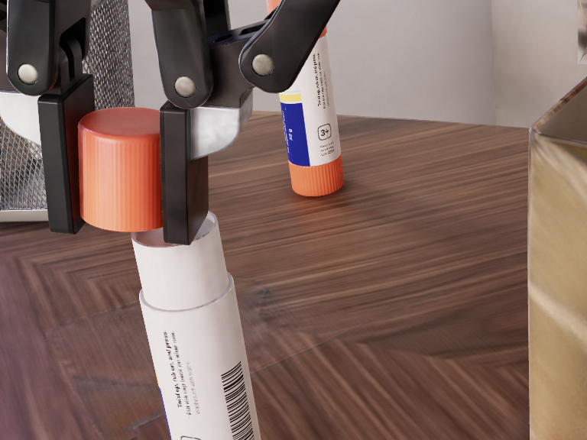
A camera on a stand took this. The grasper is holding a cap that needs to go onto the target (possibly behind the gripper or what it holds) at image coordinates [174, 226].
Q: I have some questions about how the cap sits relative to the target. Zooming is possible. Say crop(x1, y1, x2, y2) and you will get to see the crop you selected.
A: crop(0, 50, 290, 340)
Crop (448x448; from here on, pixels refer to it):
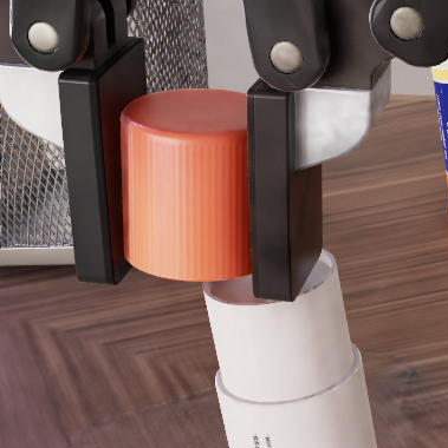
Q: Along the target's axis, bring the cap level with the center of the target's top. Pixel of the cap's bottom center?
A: (210, 289)
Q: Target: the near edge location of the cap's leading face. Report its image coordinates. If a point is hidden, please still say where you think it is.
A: (207, 282)
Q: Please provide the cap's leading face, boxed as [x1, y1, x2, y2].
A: [123, 222, 280, 282]
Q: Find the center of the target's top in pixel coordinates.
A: (269, 273)
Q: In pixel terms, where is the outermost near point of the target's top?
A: (276, 302)
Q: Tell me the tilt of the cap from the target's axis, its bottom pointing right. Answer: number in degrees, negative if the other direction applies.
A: -10.6
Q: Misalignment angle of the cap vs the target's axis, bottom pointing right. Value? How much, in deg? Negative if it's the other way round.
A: -10.6
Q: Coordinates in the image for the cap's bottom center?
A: (202, 250)
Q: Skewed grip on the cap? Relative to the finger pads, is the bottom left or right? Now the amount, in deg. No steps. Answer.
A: Left, 1.1°
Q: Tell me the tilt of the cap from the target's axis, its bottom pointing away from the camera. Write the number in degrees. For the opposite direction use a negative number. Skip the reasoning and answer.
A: -1.1
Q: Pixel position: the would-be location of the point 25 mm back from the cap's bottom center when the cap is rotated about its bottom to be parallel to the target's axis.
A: (173, 116)
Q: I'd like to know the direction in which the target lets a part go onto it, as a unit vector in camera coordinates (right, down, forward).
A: [0.13, 0.89, 0.44]
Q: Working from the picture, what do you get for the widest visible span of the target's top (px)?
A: 135 px
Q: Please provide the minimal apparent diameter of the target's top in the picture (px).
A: 57 px
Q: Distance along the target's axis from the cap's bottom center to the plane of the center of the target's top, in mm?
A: 7 mm
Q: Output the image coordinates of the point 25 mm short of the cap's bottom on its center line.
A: (201, 112)
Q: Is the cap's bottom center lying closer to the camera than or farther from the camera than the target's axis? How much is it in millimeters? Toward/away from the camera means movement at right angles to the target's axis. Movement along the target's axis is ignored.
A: Closer, 1 mm
